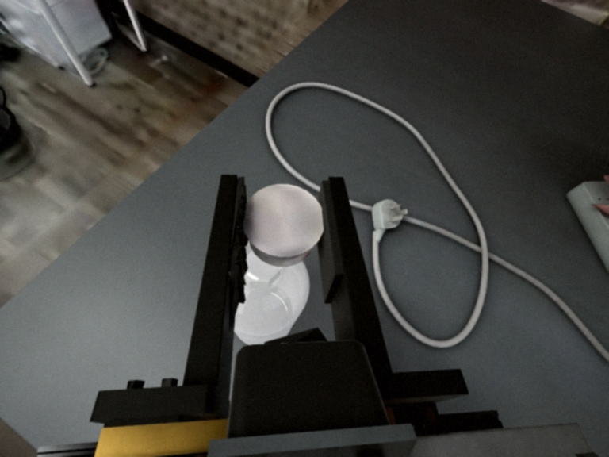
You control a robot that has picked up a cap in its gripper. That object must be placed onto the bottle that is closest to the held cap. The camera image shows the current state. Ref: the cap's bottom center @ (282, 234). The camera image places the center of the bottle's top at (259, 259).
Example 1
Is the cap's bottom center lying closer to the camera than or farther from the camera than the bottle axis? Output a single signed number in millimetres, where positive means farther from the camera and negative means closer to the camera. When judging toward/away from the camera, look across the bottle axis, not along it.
+1.2
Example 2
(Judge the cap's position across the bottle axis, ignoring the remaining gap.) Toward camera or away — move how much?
1.2 mm toward the camera.
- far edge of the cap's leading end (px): (282, 205)
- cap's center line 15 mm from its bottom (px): (283, 220)
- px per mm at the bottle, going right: 1.8
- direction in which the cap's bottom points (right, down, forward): [-0.11, 0.44, 0.89]
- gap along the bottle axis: 32.1 mm
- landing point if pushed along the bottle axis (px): (279, 258)
